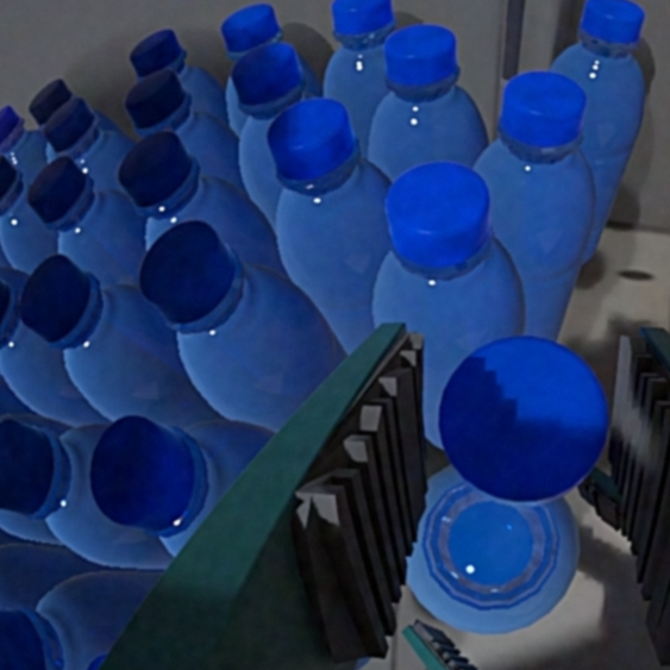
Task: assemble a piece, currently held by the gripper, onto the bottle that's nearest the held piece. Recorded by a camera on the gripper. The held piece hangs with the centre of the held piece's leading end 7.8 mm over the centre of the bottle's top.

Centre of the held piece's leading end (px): (523, 429)
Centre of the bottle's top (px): (491, 540)
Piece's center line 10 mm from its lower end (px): (523, 418)
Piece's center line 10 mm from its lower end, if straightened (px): (527, 414)
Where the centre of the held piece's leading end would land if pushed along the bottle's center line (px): (520, 439)
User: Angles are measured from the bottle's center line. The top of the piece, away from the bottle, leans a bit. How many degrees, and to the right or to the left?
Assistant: 4.0° to the left
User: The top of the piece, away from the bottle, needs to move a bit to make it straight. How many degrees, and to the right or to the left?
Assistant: 4.0° to the right
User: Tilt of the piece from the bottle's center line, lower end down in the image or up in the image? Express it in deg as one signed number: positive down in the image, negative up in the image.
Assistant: -4.2
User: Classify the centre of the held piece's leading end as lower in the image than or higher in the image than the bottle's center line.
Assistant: Higher
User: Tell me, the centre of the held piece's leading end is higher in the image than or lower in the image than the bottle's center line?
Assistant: Higher
